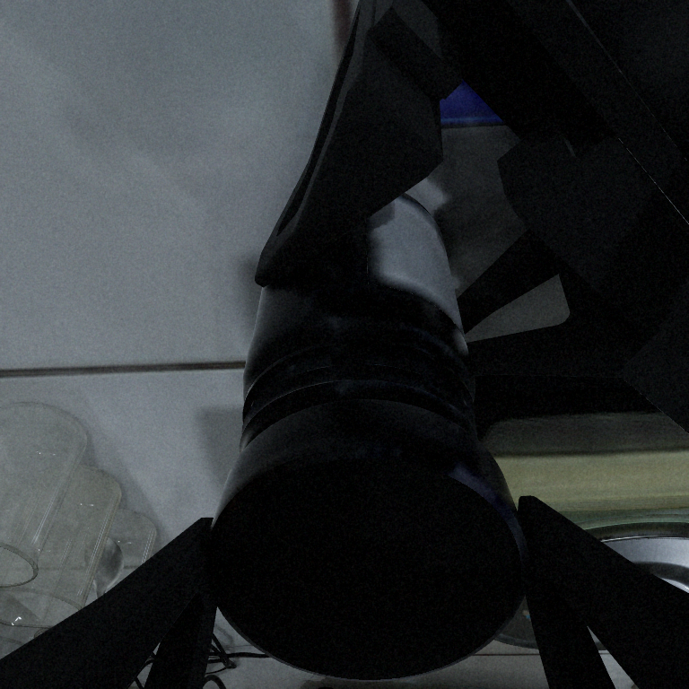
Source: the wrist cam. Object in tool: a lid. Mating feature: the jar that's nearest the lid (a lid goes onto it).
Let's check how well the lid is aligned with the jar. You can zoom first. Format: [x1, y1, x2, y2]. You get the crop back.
[120, 299, 510, 689]
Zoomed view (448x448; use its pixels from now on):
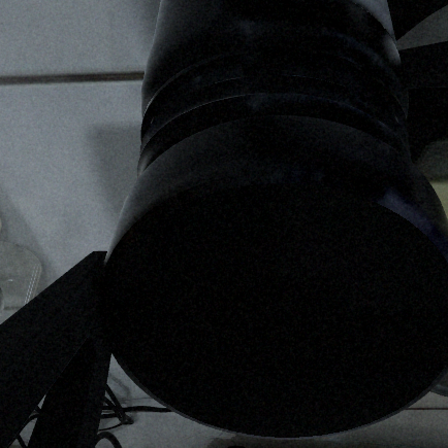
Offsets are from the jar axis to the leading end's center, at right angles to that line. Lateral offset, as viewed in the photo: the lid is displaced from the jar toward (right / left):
Right
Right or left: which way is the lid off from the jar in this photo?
It's off to the right.
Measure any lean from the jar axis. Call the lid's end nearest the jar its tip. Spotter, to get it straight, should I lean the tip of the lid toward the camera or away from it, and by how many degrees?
Toward the camera, 19°
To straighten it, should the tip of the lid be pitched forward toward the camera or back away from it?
The tip should be pitched forward toward the camera.
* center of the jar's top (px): [275, 203]
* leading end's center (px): [282, 255]
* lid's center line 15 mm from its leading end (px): [283, 317]
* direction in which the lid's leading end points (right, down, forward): [0.02, -0.43, 0.90]
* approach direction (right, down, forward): [0.01, -0.69, 0.72]
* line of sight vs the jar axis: 58 degrees
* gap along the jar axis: 12 mm
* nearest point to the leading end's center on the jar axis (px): [276, 257]
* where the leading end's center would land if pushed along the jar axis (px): [281, 201]
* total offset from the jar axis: 1 mm
